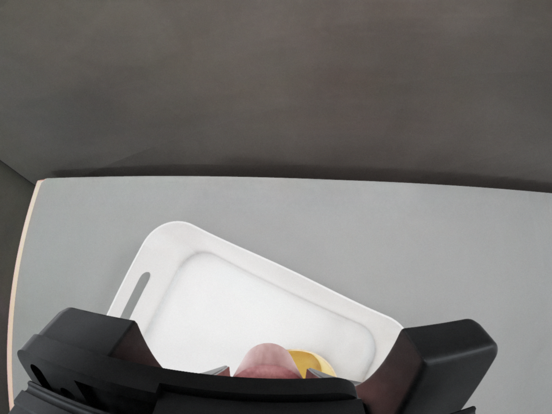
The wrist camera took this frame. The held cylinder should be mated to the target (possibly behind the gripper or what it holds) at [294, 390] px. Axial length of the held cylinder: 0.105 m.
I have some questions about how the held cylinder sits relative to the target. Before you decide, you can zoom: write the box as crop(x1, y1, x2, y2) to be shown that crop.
crop(150, 164, 400, 414)
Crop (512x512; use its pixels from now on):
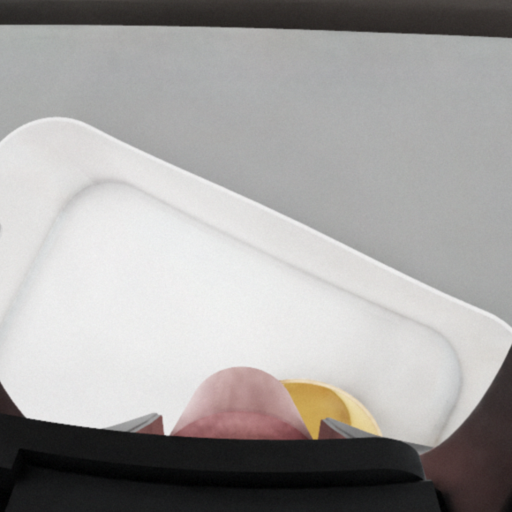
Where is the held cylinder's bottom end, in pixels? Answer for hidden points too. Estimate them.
(241, 416)
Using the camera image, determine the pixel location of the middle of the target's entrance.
(296, 463)
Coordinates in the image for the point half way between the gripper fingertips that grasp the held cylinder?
(236, 429)
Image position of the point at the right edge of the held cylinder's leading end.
(295, 416)
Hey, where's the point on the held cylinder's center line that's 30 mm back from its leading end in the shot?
(241, 431)
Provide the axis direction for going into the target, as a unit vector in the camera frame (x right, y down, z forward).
[0.10, 0.36, 0.93]
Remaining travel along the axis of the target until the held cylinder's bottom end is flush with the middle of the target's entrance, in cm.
0.66 cm
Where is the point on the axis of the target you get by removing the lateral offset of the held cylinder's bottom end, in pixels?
(295, 467)
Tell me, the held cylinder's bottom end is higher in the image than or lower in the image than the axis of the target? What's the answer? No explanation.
higher
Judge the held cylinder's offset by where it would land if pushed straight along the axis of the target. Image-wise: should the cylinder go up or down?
Down
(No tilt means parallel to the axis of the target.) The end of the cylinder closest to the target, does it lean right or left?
It leans left.
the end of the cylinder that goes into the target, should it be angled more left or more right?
right
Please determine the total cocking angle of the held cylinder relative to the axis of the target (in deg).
7°
